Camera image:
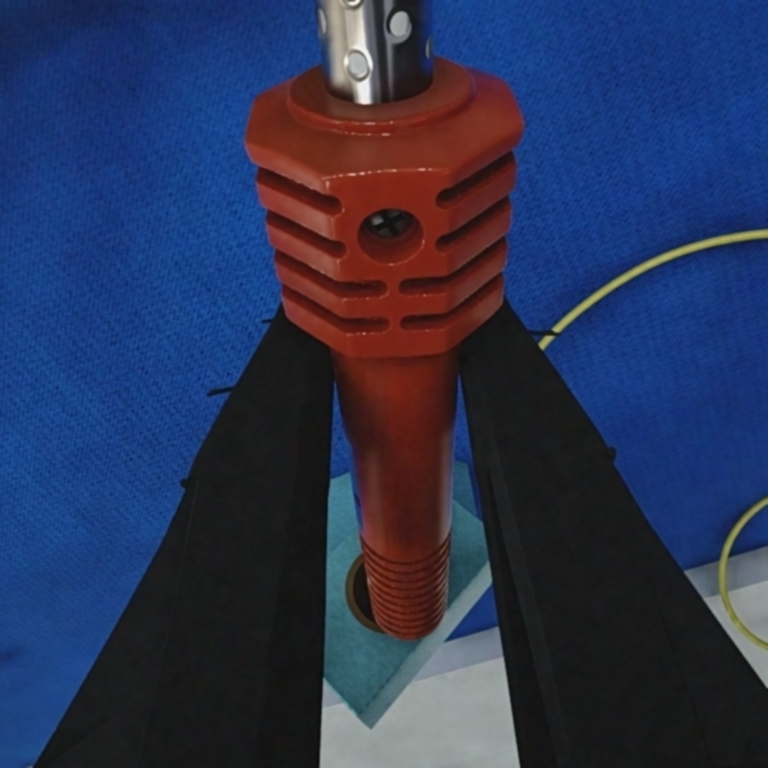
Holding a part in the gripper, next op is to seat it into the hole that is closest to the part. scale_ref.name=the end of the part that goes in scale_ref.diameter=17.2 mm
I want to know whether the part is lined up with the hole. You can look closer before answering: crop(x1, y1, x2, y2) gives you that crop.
crop(280, 420, 590, 730)
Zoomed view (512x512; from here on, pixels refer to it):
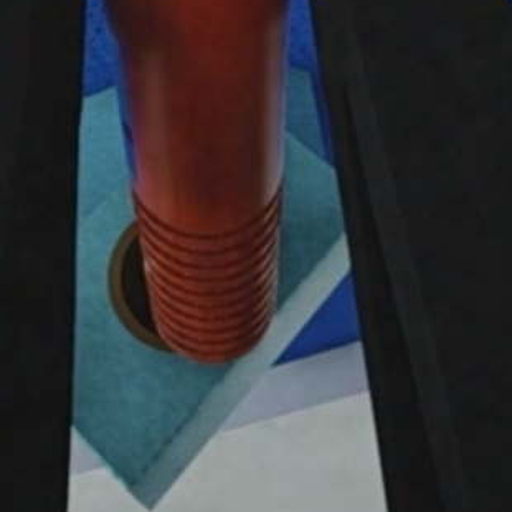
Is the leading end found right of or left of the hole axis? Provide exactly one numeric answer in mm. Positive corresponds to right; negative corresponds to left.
4.7
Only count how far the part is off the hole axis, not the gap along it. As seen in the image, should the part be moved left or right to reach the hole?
Left
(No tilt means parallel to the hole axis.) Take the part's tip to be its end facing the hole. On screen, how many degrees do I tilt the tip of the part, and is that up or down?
11°, up
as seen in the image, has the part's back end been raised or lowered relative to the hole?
it's been raised.
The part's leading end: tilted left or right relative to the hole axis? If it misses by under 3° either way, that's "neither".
neither
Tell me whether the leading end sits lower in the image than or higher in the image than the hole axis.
lower
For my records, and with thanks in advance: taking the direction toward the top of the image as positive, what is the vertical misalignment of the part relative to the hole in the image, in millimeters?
-6.0 mm
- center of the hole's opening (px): (180, 275)
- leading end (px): (213, 303)
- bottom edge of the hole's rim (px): (181, 339)
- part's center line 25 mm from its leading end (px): (208, 212)
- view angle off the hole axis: 15°
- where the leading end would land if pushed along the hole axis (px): (214, 317)
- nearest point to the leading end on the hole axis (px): (178, 259)
